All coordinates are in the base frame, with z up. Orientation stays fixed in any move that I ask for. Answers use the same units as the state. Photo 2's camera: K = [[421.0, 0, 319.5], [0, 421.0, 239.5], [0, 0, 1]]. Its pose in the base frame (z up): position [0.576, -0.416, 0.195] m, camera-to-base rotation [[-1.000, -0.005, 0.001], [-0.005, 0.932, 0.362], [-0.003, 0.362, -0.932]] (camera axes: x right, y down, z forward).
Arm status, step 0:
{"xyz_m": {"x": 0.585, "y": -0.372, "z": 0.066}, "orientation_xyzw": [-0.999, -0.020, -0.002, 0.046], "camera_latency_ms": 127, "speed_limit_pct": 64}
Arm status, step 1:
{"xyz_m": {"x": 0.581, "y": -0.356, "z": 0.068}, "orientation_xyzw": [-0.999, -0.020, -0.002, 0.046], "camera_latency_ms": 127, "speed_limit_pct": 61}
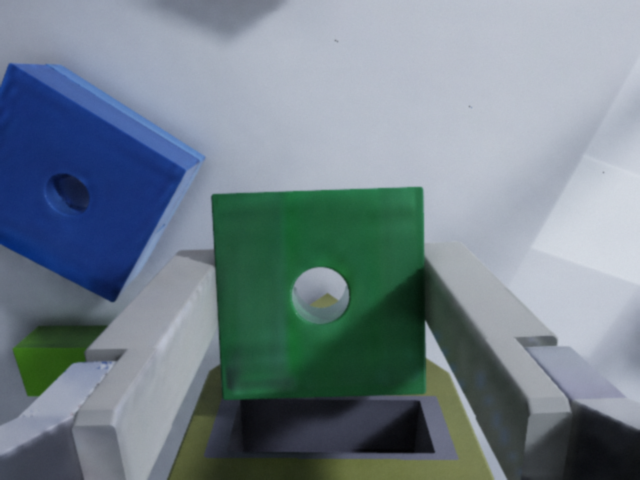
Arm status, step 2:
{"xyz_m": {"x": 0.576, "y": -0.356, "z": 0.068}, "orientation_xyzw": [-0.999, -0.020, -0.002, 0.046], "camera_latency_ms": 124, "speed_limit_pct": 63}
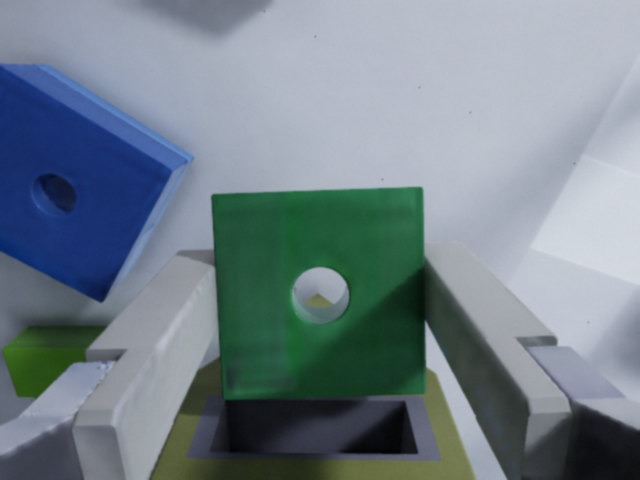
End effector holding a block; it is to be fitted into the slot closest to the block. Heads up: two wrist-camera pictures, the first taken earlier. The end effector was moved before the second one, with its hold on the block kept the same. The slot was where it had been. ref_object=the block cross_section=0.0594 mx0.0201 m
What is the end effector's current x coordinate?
0.576
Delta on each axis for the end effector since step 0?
{"x": -0.009, "y": 0.016, "z": 0.002}
